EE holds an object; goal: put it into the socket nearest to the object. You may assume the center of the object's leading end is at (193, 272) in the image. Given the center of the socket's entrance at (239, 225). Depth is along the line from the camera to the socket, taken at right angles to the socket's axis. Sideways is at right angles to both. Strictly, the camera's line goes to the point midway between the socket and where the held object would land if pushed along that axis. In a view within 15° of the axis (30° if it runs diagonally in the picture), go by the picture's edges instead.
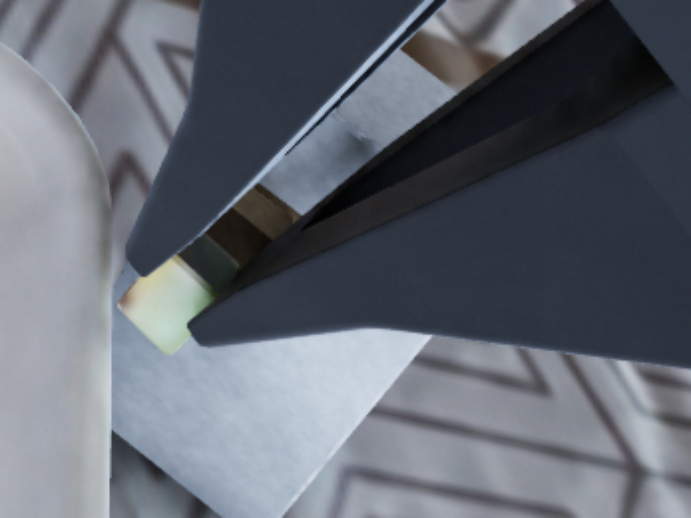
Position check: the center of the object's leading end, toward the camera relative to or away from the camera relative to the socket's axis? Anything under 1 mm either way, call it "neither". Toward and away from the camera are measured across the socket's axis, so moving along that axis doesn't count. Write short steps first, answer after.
Leading end at (193, 272), socket at (239, 225)
Gap along the axis ≈ 13.8 mm
Pushed straight in, it lands at (254, 209)
Its miss has a component of 21.0 px toward the camera
Scale that way ≈ 7.49 px/mm
Offset = 21.0 / 7.49 = 2.8 mm
Answer: Toward

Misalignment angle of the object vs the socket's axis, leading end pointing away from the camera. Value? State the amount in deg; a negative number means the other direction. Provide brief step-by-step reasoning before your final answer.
Leading end at (193, 272)
10 mm back along its center line: (174, 297)
If it were straight, that would be at (145, 321)
The difference has a component of 30.8 px toward the camera
At about 7.64 px/mm, that's 30.8 / 7.64 = 4.0 mm
Its back end leans asin(4.0 / 10) = 24° that way, so its leading end points away from the camera
Answer: +24

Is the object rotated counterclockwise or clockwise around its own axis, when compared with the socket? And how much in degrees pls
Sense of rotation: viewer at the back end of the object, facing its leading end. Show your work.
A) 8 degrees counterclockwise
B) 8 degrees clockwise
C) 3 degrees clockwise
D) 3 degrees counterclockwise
Across its leading end, its midline runs from (170, 250) to (216, 293)
Matched to the socket, that would run from (167, 254) to (219, 290)
So it's rolled about 8° clockwise
Answer: B

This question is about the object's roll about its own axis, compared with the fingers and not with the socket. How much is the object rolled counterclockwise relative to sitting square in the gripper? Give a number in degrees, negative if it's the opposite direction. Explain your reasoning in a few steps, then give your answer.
Across its leading end, its midline runs from (170, 250) to (216, 293)
Square in the fingers, that would run from (172, 248) to (213, 296)
So it's rolled about 7° counterclockwise
Answer: +7

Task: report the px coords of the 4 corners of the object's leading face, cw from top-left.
(196, 221), (242, 265), (190, 321), (144, 279)

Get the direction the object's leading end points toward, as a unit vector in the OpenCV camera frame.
[0.25, -0.42, 0.87]

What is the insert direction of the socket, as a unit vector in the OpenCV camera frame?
[0.52, -0.61, 0.61]
